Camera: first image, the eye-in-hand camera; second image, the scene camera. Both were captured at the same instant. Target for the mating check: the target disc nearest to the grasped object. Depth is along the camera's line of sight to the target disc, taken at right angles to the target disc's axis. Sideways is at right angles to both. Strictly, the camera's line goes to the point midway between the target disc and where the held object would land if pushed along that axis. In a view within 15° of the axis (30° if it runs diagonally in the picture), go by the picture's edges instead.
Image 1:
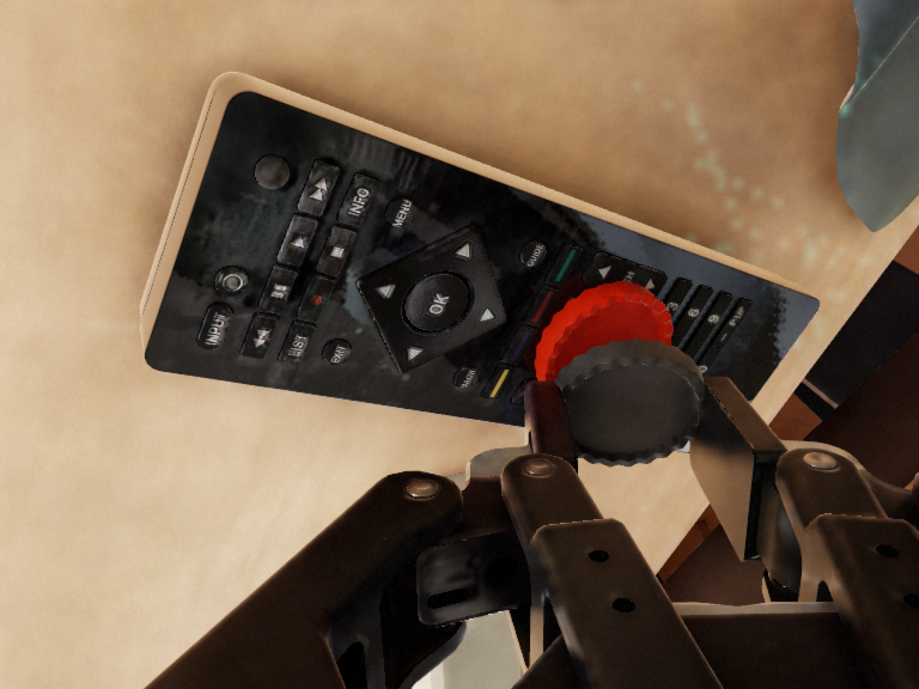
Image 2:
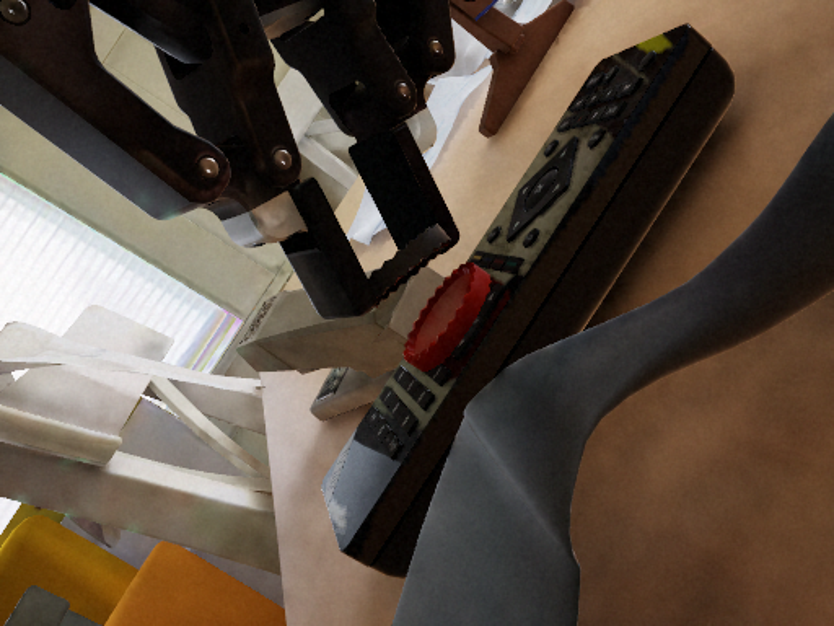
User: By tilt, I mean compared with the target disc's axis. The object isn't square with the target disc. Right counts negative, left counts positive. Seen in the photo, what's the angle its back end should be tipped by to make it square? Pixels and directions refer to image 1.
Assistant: -21°

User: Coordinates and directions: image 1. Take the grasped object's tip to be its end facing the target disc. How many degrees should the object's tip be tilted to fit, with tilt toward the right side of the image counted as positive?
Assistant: -21°

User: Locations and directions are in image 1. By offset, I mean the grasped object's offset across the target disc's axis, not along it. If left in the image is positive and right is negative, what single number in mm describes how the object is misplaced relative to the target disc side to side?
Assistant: +3.5 mm

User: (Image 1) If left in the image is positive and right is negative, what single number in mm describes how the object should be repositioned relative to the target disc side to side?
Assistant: -3.5 mm
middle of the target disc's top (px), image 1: (611, 357)
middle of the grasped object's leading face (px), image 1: (624, 395)
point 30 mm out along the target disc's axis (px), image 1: (690, 442)
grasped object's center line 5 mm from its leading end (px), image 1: (628, 412)
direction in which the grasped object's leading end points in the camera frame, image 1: [0.01, -0.65, 0.76]
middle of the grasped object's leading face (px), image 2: (406, 279)
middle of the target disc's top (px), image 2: (437, 310)
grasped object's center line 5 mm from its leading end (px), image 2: (395, 265)
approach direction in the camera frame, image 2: [0.81, 0.54, 0.25]
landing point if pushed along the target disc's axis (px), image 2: (439, 302)
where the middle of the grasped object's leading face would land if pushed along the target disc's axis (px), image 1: (597, 365)

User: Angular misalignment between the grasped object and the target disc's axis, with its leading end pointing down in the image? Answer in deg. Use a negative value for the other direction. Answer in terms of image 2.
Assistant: 17

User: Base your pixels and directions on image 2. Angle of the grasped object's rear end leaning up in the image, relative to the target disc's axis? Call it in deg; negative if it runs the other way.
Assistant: 17
